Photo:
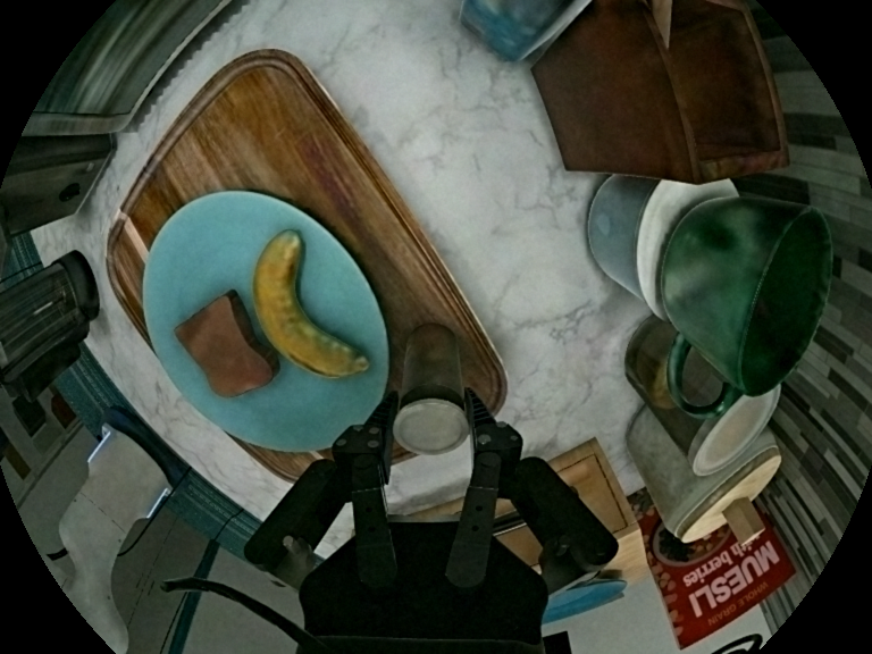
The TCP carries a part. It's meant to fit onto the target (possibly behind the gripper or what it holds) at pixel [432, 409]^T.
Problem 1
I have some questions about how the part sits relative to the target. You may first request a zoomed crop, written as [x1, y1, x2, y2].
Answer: [390, 350, 510, 470]
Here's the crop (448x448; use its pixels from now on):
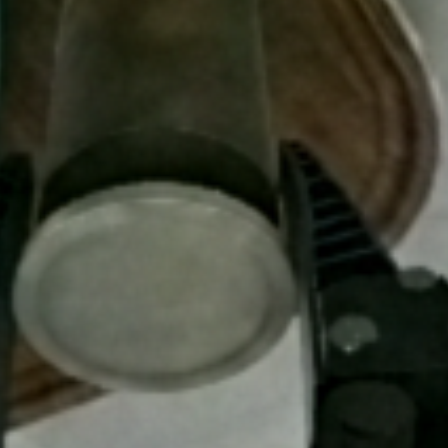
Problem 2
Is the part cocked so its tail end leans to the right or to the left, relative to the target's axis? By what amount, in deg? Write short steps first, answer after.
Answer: Leading end at [155, 283]
10 mm back along its center line: [155, 332]
If it were straight, that would be at [155, 331]
The difference has a component of 0.1 px to the left
At about 6.94 px/mm, that's 0.1 / 6.94 = 0.0 mm
Its tail end leans asin(0.0 / 10) = 0° that way
So: 0 deg
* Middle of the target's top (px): [158, 223]
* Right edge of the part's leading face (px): [295, 282]
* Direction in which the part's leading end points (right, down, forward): [-0.01, -0.47, 0.88]
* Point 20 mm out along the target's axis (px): [158, 312]
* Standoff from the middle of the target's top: 13.3 mm
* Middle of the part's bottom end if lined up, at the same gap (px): [158, 281]
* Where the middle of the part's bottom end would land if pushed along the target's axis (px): [155, 226]
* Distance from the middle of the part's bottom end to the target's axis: 0.7 mm
